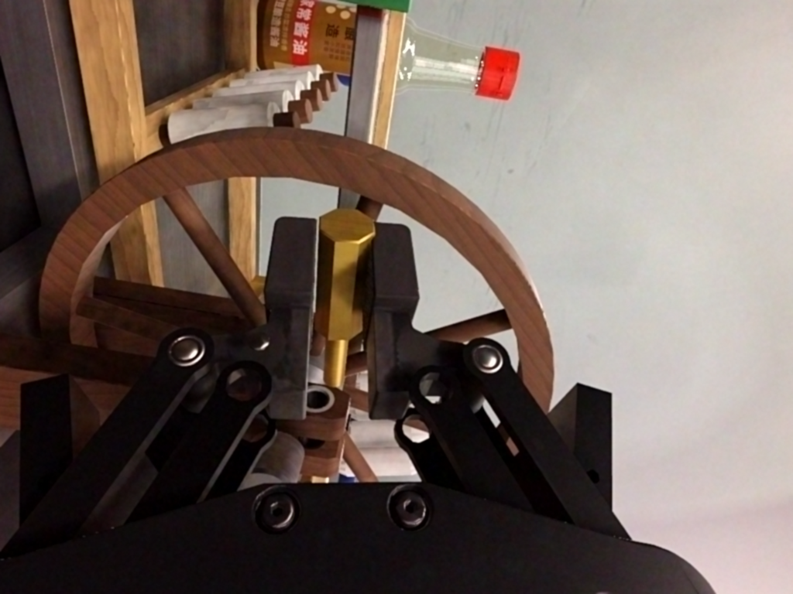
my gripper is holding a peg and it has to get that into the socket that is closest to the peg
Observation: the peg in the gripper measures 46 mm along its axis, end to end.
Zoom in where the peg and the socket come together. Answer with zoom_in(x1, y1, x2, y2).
zoom_in(230, 260, 400, 430)
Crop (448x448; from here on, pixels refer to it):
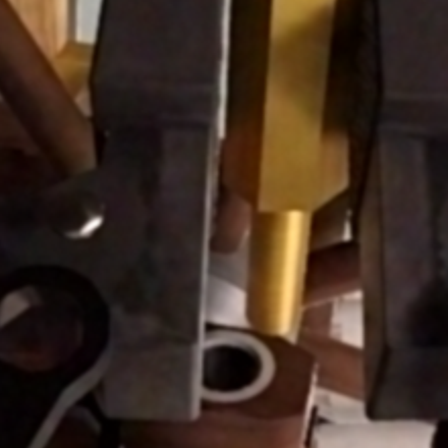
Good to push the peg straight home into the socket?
Not yet. Tilt the peg's tail end 10° further from the camera, pivoting on its leading end. Move the peg 0.4 cm to the left and 0.2 cm nearer to the camera. Then push it straight in.
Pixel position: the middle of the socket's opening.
(224, 365)
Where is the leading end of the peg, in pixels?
(271, 318)
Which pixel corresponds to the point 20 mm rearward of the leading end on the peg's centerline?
(284, 168)
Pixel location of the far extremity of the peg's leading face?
(272, 296)
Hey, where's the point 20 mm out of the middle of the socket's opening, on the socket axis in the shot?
(234, 191)
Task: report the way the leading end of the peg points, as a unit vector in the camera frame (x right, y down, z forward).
[-0.14, 0.72, 0.68]
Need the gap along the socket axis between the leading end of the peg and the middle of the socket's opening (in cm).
0.4 cm
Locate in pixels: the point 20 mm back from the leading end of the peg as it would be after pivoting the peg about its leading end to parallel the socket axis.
(285, 139)
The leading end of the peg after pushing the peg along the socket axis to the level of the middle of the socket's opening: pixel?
(268, 354)
